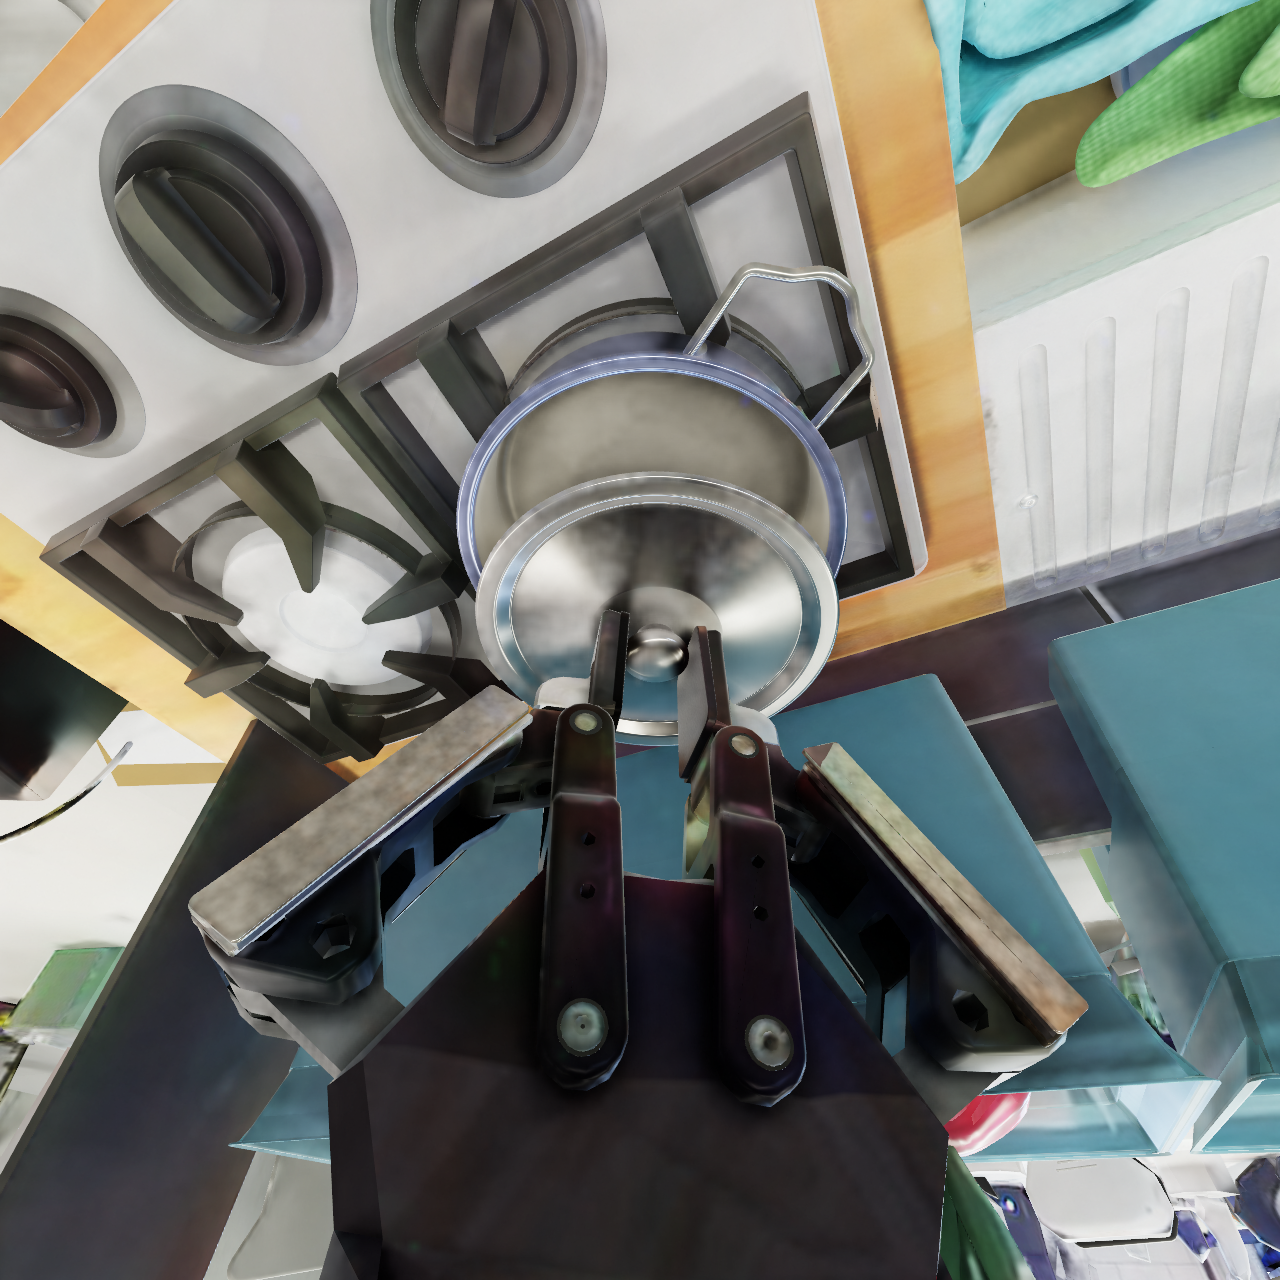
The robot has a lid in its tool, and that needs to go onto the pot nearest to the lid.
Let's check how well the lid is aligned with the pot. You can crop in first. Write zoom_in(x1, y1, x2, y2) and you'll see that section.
zoom_in(340, 160, 1100, 920)
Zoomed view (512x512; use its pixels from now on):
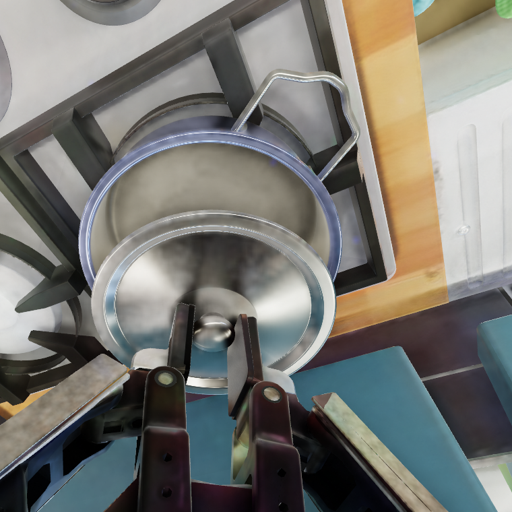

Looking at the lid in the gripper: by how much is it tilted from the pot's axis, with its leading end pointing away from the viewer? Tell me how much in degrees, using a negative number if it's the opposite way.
0

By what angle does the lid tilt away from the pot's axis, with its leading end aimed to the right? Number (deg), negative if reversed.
0

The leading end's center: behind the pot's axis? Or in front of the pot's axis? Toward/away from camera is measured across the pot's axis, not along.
behind

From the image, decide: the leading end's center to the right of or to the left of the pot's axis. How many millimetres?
right, 2.0 mm

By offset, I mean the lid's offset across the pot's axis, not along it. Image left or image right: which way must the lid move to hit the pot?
Image left
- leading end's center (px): (212, 315)
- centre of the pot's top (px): (209, 267)
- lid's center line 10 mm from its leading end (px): (212, 332)
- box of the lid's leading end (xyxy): [109, 223, 317, 380]

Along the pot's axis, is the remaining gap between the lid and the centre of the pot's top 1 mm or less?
yes
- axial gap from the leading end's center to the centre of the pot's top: 0.8 mm
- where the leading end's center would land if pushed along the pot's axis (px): (212, 314)
